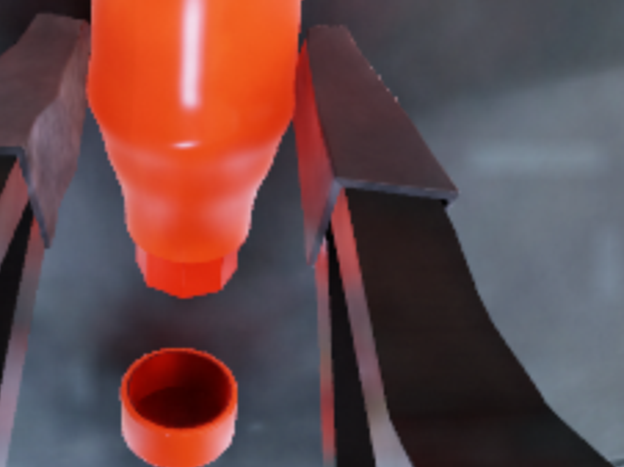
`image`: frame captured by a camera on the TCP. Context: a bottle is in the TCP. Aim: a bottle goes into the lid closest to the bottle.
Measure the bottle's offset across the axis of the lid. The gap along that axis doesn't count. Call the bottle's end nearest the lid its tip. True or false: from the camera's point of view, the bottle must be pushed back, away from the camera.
False
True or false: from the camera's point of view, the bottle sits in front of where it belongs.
False
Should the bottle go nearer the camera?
Yes
